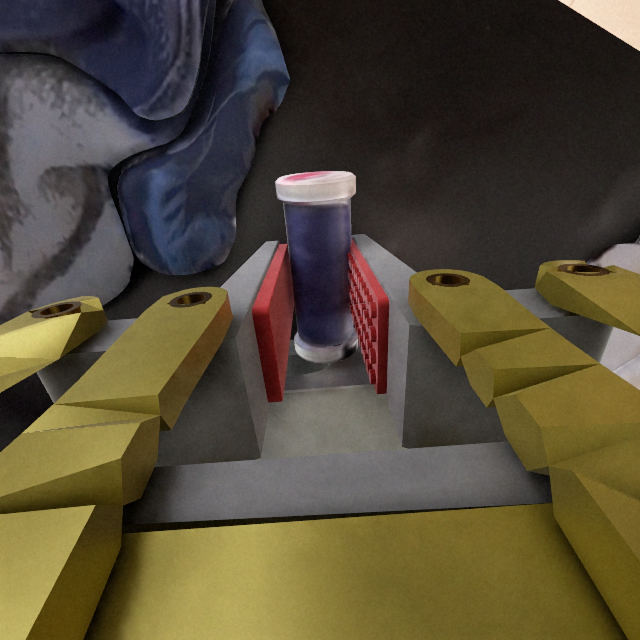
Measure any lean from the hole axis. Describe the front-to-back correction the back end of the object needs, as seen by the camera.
Leaning away from the camera
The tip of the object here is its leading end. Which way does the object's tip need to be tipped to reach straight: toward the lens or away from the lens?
Toward the lens, by 22.6°.
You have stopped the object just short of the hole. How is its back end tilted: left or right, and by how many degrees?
Left, 1.6°
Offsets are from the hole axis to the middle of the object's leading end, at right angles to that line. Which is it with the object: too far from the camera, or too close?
Too far from the camera, 4.3 mm.
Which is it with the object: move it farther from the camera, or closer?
Move it closer to the camera, 4.3 mm.
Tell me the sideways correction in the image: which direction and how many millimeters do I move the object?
Left, 12.8 mm
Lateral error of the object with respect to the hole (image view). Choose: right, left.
Right
